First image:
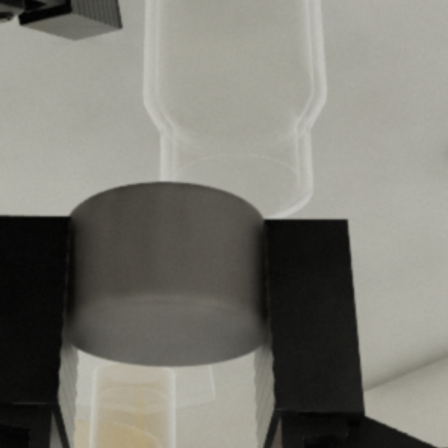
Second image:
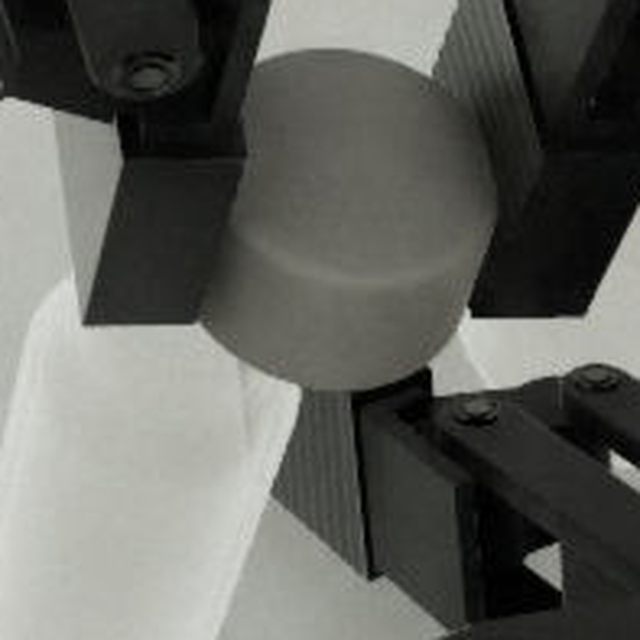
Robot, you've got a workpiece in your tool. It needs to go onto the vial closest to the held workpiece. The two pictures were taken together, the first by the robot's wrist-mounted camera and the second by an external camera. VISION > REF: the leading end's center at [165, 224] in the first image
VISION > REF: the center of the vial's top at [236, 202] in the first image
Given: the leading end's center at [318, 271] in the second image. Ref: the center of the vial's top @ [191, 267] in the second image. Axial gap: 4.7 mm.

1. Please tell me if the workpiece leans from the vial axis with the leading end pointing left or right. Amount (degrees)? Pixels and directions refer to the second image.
Right, 1°

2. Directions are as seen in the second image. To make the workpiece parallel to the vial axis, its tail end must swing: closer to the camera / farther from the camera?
Closer

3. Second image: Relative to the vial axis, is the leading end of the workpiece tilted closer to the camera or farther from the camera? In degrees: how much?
Closer, 3°
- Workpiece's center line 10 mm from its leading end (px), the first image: [163, 317]
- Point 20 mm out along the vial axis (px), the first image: [241, 381]
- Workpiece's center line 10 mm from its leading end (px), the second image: [346, 180]
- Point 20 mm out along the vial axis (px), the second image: [239, 94]
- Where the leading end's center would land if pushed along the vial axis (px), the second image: [305, 309]
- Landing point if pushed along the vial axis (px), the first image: [165, 185]

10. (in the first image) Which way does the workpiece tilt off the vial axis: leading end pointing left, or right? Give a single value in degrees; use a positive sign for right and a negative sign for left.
0
